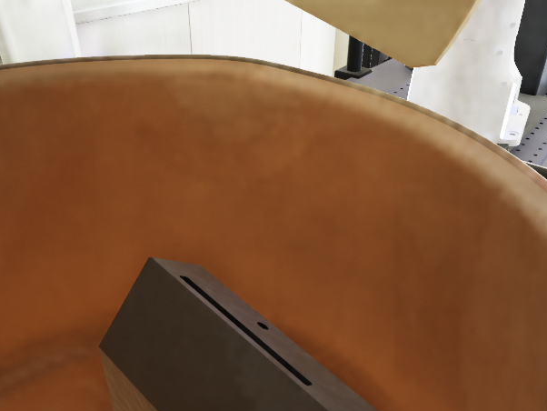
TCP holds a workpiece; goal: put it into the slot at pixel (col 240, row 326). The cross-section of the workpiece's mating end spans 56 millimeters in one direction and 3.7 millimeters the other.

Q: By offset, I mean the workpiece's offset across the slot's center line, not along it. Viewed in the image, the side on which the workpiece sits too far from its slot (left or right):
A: Left
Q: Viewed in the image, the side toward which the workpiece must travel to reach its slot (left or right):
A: Right
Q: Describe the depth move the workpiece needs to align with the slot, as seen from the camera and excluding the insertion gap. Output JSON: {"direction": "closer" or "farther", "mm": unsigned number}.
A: {"direction": "farther", "mm": 20}
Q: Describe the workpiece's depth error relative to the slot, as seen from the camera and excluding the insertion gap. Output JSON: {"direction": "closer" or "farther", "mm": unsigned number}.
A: {"direction": "closer", "mm": 20}
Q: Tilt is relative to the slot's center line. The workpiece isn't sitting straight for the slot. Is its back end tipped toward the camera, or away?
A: Toward
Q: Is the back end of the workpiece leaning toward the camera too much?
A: Yes
